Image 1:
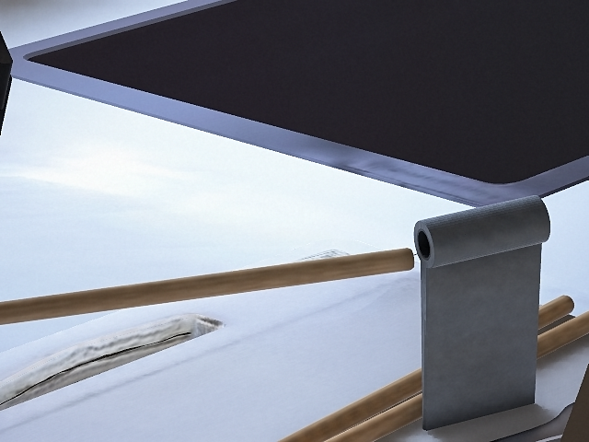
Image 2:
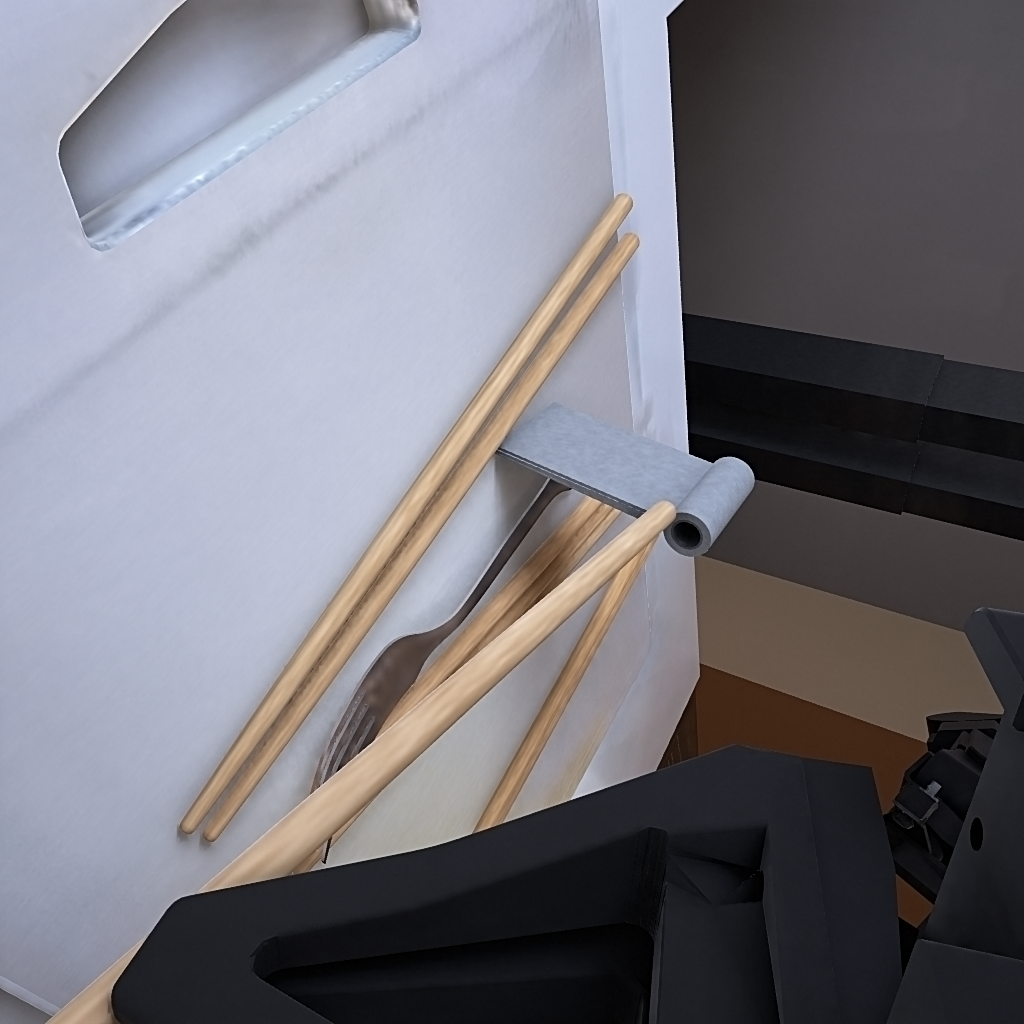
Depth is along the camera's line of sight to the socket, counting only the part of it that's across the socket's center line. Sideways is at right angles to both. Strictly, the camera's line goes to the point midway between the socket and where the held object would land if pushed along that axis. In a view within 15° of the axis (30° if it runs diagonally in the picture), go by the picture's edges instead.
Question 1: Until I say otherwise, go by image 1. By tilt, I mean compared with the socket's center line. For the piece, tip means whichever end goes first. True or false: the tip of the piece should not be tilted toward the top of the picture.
False
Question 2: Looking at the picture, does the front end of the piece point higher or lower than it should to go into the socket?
lower
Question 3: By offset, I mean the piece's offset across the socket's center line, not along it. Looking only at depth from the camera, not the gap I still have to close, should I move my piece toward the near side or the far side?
Toward the near side.
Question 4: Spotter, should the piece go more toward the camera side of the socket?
Yes
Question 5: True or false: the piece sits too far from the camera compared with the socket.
True
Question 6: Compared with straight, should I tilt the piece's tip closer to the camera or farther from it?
Farther from the camera.
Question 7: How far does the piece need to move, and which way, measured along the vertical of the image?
3.4 mm toward the top
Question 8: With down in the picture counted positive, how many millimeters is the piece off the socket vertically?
3.4 mm
